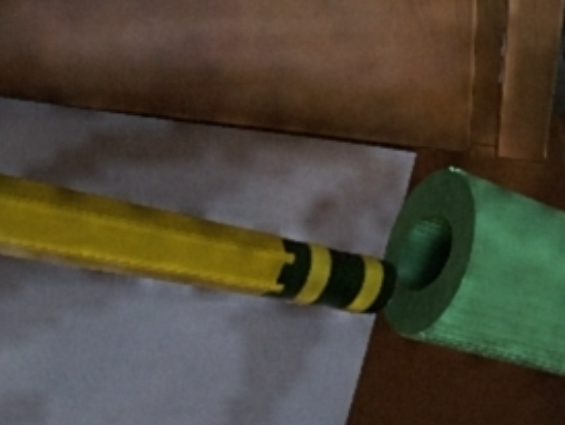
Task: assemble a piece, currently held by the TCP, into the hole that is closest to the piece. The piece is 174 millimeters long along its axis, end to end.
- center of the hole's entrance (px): x=423, y=253
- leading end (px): x=385, y=287
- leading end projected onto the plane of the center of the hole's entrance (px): x=401, y=291
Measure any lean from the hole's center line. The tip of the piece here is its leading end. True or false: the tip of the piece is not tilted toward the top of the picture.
False
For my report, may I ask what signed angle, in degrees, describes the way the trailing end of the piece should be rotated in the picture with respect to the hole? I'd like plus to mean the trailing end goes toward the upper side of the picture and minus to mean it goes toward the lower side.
+4°
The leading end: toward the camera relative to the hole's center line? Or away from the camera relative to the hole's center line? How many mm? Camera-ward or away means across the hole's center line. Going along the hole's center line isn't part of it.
2.5 mm away
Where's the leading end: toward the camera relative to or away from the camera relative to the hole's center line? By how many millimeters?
2.5 mm away
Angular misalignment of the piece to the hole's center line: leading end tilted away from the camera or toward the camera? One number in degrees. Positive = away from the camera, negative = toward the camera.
7
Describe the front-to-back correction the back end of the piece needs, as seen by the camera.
Leaning away from the camera
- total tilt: 8 degrees
